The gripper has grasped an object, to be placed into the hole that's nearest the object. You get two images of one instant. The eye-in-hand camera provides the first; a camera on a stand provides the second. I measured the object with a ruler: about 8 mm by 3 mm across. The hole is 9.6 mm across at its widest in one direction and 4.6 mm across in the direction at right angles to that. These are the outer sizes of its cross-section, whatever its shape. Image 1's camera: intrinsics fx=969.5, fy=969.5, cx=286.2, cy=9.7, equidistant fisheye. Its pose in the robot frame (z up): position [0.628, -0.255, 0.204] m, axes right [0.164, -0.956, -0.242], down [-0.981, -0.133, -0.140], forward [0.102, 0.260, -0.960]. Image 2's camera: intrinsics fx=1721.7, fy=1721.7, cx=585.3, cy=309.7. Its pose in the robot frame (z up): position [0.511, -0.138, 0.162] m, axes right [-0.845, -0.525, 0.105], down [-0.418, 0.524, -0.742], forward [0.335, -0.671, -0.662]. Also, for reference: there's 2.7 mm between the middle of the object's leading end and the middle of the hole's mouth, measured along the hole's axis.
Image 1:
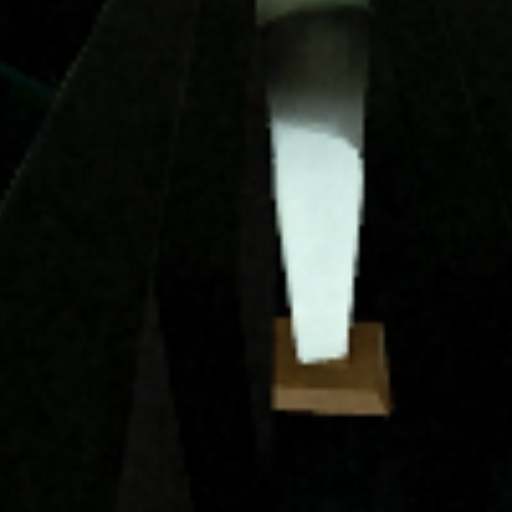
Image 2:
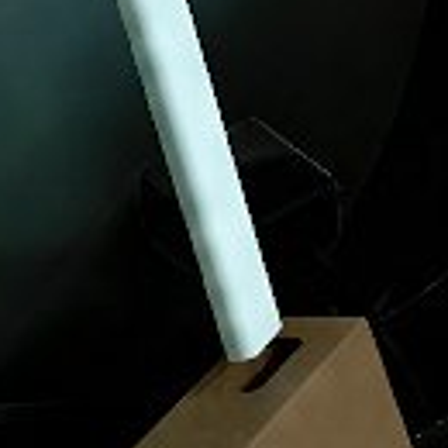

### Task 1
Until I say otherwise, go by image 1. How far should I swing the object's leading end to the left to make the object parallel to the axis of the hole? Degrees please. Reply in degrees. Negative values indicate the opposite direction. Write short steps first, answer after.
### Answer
Leading end at (321, 350)
50 mm back along its center line: (320, 266)
If it were straight, that would be at (267, 268)
The difference has a component of 52.5 px to the right
At about 8.61 px/mm, that's 52.5 / 8.61 = 6.1 mm
Its back end leans asin(6.1 / 50) = 7° that way, so its leading end points to the left
=> -7

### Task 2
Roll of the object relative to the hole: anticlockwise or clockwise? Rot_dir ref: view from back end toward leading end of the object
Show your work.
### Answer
Across its leading end, its midline runs from (297, 354) to (346, 347)
Matched to the hole, that would run from (297, 348) to (346, 352)
So it's rolled about 13° anticlockwise
=> Anticlockwise
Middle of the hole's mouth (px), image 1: (325, 351)
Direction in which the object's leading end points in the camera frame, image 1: [0.04, 0.52, 0.85]
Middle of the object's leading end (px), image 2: (255, 342)
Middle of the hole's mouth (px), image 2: (262, 364)
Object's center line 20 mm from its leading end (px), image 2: (194, 141)
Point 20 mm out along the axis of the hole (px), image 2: (190, 178)
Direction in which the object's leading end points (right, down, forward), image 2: [0.20, 0.90, 0.38]
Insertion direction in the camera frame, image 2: [0.23, 0.85, 0.48]
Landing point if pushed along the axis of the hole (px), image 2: (264, 366)
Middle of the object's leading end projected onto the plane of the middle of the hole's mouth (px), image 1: (323, 353)

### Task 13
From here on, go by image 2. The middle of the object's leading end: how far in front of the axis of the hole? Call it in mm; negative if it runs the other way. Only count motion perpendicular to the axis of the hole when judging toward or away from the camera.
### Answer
0.5
